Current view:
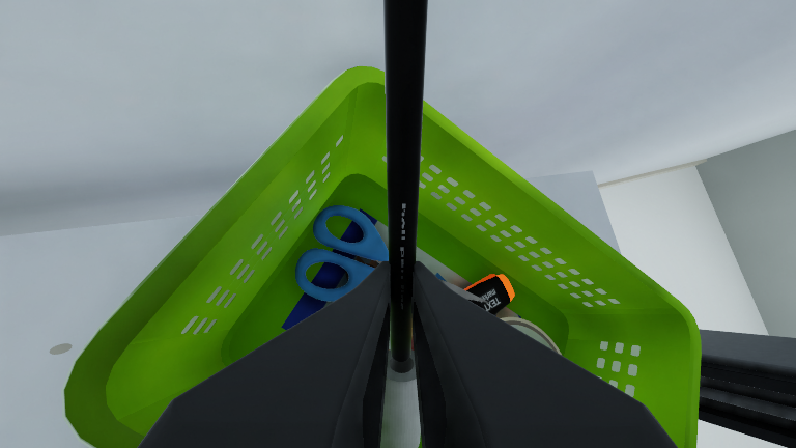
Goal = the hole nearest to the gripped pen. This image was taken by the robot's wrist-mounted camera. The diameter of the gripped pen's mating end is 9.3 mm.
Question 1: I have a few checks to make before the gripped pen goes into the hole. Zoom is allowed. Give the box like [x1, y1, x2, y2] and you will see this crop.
[330, 270, 460, 400]
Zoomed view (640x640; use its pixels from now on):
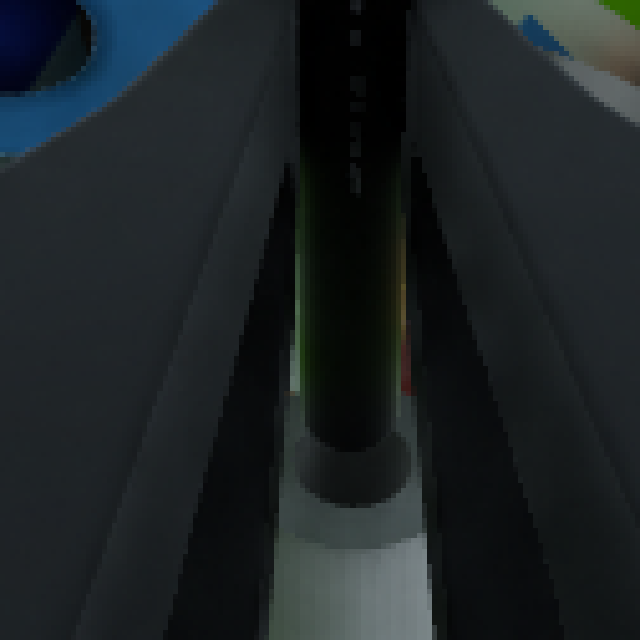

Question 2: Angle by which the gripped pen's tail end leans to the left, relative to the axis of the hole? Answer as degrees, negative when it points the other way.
1

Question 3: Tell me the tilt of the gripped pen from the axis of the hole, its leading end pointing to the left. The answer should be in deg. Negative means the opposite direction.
-1

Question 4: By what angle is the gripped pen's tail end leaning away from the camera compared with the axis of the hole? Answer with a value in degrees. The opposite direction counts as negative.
-17

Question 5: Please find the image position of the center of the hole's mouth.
(352,459)

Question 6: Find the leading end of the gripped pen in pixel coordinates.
(349,408)

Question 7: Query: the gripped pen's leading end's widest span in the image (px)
101 px

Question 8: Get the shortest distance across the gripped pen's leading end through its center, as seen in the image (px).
94 px

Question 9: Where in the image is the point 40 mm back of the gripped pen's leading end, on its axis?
(353,103)

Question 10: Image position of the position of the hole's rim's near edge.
(351,507)

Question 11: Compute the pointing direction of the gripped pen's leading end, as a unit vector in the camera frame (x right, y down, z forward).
[0.00, 0.84, 0.54]

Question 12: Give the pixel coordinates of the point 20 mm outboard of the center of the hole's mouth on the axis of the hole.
(359,272)

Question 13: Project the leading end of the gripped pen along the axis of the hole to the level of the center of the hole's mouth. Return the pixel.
(348,443)

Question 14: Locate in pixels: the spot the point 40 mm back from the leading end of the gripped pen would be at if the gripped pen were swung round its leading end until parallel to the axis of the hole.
(363,13)
